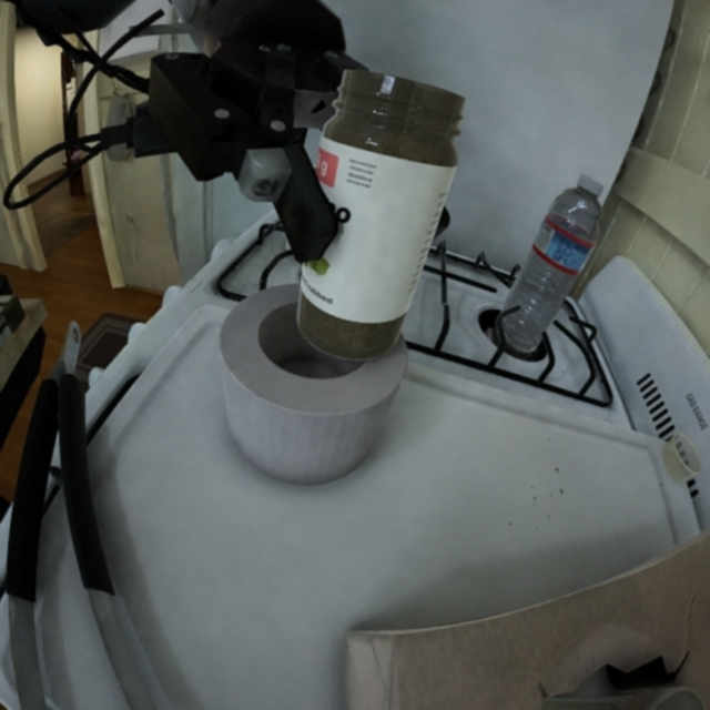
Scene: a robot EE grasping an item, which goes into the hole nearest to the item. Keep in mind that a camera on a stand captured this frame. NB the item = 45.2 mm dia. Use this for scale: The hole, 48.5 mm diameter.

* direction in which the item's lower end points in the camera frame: [-0.19, 0.71, 0.68]
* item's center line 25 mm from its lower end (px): (358, 278)
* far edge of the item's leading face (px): (351, 298)
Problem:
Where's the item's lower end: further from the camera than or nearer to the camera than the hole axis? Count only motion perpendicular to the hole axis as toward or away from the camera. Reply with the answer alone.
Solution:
further
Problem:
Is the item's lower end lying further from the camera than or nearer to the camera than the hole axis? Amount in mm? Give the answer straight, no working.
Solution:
8.4 mm further
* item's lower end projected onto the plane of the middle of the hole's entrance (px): (347, 328)
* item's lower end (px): (347, 326)
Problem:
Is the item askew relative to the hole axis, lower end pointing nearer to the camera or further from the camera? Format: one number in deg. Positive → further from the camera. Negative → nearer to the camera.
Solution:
-0.2
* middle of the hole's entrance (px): (315, 335)
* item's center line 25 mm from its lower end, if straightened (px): (359, 278)
